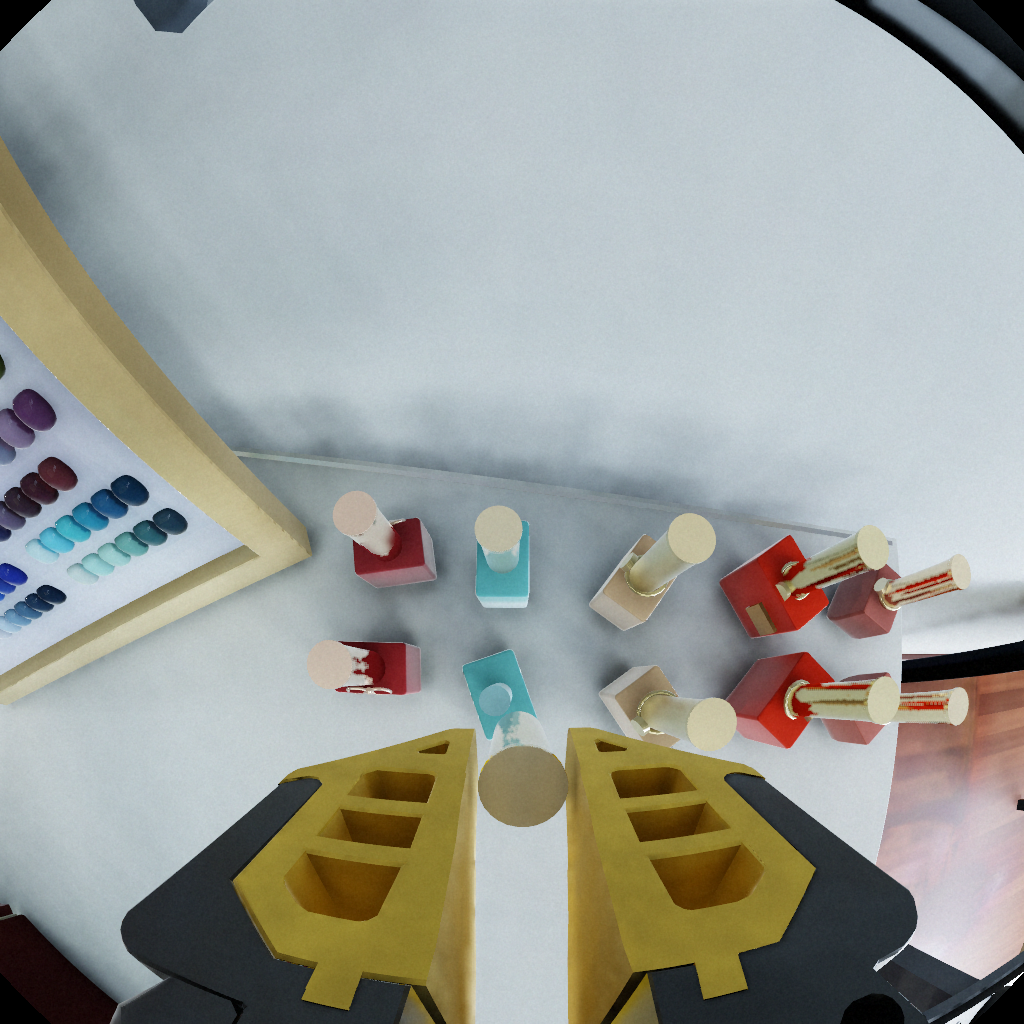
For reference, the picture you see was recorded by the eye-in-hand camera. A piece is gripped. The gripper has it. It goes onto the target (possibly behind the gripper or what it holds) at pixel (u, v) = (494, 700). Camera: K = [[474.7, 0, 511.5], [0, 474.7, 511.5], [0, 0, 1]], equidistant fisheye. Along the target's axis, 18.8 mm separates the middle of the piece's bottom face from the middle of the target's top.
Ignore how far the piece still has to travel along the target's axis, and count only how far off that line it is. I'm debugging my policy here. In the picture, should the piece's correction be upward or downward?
Upward
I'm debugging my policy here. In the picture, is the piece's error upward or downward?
Downward
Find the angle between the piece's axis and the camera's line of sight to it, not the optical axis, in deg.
12°
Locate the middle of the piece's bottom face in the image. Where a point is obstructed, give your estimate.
[518, 734]
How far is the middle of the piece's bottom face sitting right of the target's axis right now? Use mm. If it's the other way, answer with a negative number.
6.9
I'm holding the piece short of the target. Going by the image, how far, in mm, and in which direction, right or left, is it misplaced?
6.9 mm, right
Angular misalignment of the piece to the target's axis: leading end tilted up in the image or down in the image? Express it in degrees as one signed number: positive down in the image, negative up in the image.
-4
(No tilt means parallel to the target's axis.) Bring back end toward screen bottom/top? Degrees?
Toward screen top, 4°
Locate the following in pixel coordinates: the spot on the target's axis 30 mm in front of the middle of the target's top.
[488, 708]
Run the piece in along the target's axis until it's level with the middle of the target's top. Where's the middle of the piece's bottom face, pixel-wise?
[518, 726]
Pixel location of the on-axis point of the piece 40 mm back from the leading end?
[522, 779]
